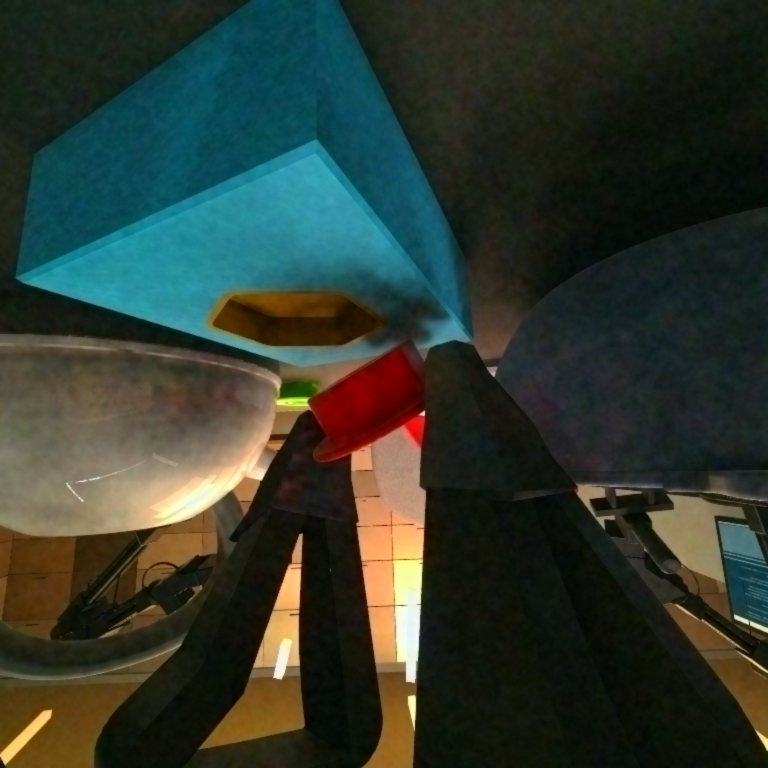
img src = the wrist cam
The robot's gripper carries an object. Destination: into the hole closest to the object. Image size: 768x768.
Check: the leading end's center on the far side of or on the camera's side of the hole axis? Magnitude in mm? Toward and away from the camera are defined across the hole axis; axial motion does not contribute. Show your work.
Leading end at (359, 368), hole at (298, 325)
Gap along the axis ≈ 7.7 mm
Pushed straight in, it lands at (358, 335)
Its miss has a component of 9.6 px away from the camera
Scale that way ≈ 1.52 px/mm
Offset = 9.6 / 1.52 = 6.3 mm
Final answer: Far side, 6.3 mm

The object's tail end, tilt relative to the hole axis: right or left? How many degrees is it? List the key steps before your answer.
Leading end at (359, 368)
10 mm back along its center line: (382, 406)
If it were straight, that would be at (360, 413)
The difference has a component of 23.0 px right
At about 4.52 px/mm, that's 23.0 / 4.52 = 5.1 mm
Its tail end leans asin(5.1 / 10) = 31° that way, so its leading end points left
Final answer: Right, 31°

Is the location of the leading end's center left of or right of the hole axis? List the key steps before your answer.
Leading end at (359, 368), hole at (298, 325)
Gap along the axis ≈ 7.7 mm
Pushed straight in, it lands at (358, 335)
Its miss has a component of 59.4 px right
Scale that way ≈ 4.72 px/mm
Offset = 59.4 / 4.72 = 12.6 mm
Final answer: Right

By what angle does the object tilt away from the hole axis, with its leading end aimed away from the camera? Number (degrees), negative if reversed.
-12

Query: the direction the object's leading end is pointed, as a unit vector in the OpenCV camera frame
[-0.51, -0.86, -0.09]

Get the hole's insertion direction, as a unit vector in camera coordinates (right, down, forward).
[-0.04, -0.98, 0.18]

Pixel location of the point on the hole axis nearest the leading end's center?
(298, 361)
